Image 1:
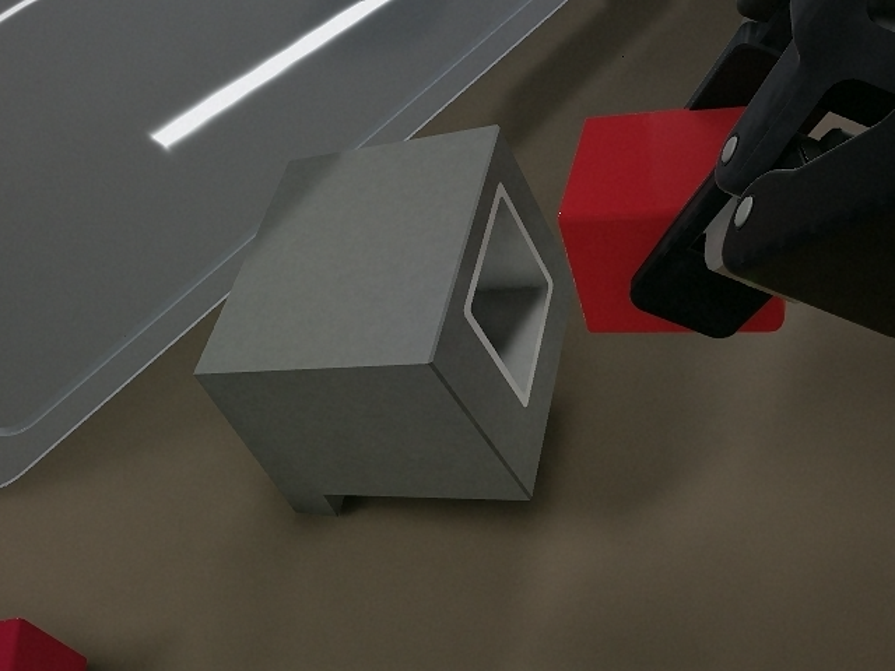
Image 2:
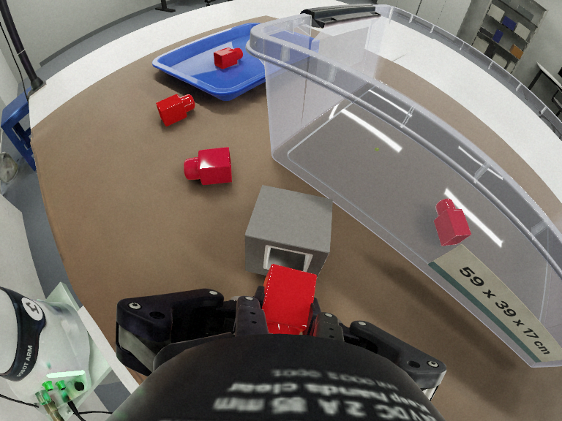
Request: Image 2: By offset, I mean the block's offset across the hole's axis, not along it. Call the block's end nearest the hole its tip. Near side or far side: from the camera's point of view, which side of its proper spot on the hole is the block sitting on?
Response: Near side

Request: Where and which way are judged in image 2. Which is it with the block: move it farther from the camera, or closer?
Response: Move it farther from the camera, 16.0 mm.

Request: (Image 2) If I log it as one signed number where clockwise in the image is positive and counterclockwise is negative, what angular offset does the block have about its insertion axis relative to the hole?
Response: 6.5°

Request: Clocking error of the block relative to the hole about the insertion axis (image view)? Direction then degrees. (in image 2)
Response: CW 6.5 deg

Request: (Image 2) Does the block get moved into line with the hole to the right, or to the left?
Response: left

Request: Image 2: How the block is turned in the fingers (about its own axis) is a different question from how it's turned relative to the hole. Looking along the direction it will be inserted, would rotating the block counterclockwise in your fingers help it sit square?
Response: Yes

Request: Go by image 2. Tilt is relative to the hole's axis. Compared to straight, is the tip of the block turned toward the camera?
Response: Yes

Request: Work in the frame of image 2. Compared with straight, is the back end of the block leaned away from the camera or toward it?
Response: Away from the camera
